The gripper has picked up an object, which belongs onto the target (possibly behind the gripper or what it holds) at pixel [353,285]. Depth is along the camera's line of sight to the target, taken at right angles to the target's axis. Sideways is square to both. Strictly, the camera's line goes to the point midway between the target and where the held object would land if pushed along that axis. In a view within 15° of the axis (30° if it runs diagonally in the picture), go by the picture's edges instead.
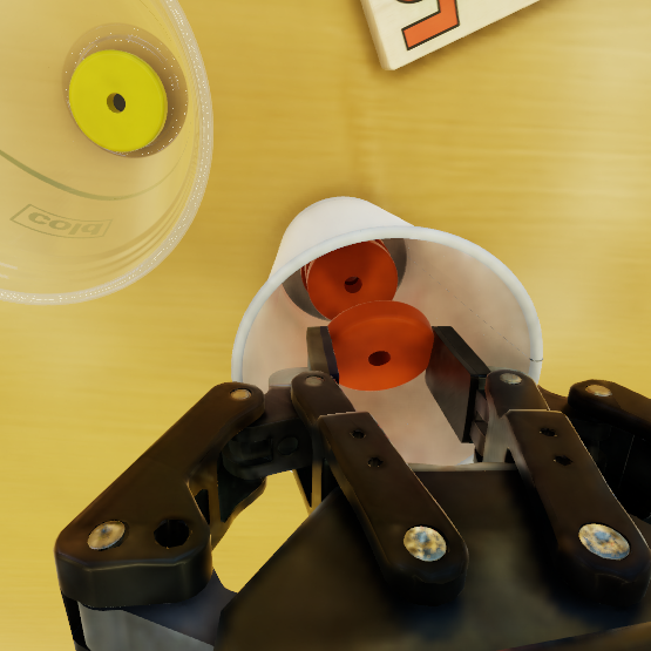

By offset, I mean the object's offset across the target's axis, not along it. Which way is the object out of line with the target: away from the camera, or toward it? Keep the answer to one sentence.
It is out of line away from the camera.

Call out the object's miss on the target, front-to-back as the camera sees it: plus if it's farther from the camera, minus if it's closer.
+3.7 mm

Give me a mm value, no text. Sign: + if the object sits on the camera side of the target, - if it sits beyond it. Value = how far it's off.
-3.7

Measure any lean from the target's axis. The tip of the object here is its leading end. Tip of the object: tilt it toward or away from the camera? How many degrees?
Away, 19°

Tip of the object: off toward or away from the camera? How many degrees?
Toward, 19°

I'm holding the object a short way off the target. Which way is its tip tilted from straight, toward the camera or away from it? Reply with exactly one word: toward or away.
toward
